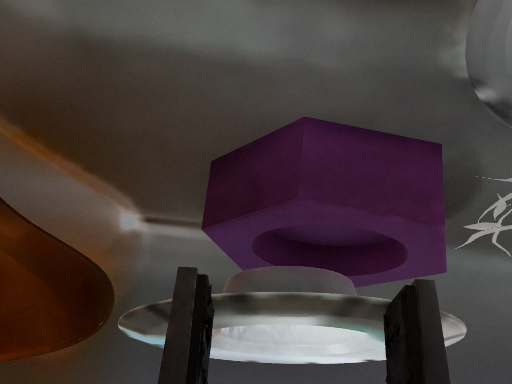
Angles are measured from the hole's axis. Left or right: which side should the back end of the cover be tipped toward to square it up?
Left

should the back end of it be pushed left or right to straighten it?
left

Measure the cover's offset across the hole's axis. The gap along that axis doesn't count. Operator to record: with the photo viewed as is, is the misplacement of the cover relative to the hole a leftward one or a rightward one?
Leftward
